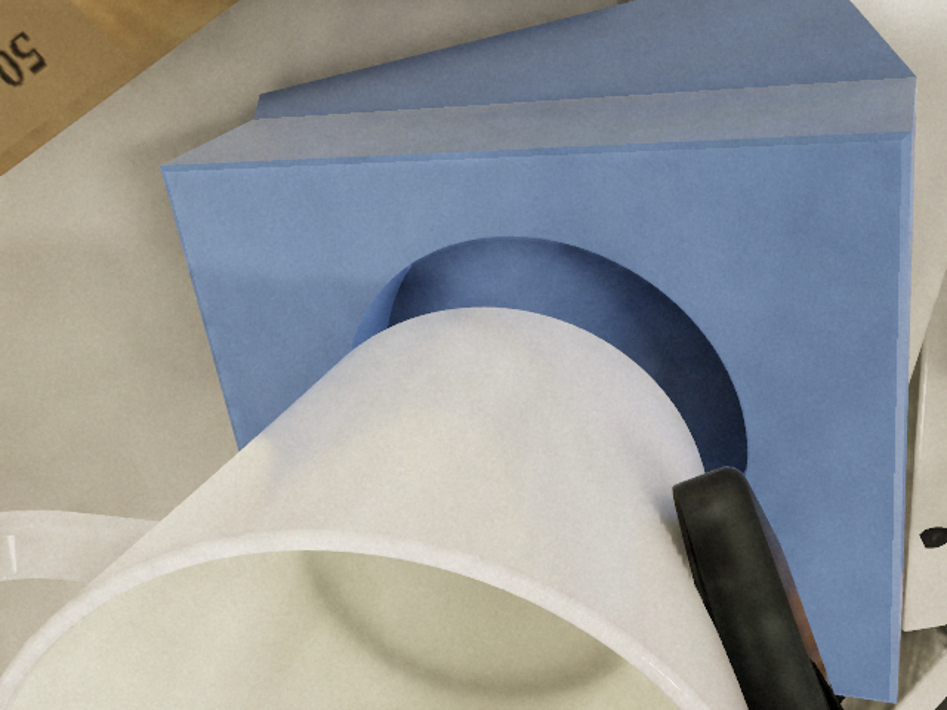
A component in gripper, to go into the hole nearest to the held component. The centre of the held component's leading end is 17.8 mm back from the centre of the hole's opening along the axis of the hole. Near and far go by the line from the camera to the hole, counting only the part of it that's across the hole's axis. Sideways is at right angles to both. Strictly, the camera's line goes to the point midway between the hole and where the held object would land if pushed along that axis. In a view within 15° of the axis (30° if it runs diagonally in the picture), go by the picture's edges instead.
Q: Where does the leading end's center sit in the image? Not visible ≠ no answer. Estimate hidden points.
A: [491, 509]

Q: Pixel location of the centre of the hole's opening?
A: [534, 432]

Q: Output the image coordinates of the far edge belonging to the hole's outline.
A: [454, 560]

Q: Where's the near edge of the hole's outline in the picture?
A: [634, 271]

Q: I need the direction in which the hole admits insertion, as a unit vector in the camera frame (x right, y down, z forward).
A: [0.36, -0.44, 0.82]

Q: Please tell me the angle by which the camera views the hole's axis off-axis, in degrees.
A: 36°

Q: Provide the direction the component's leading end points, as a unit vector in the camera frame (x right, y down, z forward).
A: [0.16, -0.30, 0.94]

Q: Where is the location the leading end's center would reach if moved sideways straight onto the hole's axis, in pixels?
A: [497, 490]

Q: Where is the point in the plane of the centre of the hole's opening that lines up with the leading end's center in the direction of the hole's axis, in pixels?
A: [528, 450]

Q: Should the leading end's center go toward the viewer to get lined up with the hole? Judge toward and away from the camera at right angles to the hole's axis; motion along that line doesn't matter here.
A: Yes

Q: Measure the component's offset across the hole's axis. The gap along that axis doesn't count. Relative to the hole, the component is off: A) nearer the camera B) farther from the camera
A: B

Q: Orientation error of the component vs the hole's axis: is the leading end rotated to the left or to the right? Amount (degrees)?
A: Left, 6°

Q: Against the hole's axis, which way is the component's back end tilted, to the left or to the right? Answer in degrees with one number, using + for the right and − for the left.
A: 6

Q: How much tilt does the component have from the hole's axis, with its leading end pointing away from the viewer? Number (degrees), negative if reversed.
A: 15

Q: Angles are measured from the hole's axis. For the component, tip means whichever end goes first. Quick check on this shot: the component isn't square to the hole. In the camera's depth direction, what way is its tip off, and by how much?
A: Away from the camera, 15°
